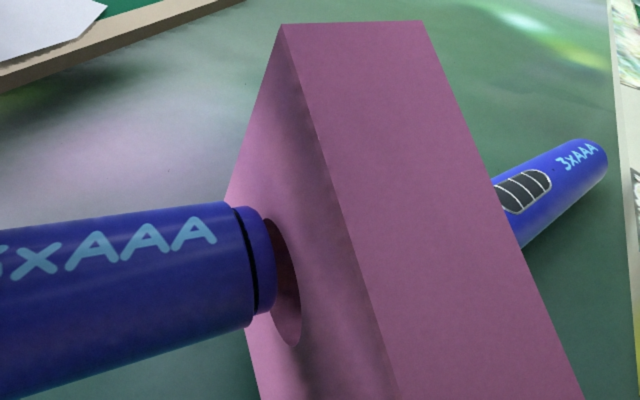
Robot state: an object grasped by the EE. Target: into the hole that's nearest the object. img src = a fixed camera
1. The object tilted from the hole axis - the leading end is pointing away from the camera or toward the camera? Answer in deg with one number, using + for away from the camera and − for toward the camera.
1
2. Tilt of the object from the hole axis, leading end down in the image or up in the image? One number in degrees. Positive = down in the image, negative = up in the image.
0
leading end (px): (263, 256)
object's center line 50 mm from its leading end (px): (45, 305)
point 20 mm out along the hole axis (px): (200, 300)
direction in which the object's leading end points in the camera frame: [0.91, -0.16, 0.39]
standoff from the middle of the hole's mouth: 3 mm
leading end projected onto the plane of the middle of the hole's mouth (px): (273, 254)
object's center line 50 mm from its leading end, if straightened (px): (45, 303)
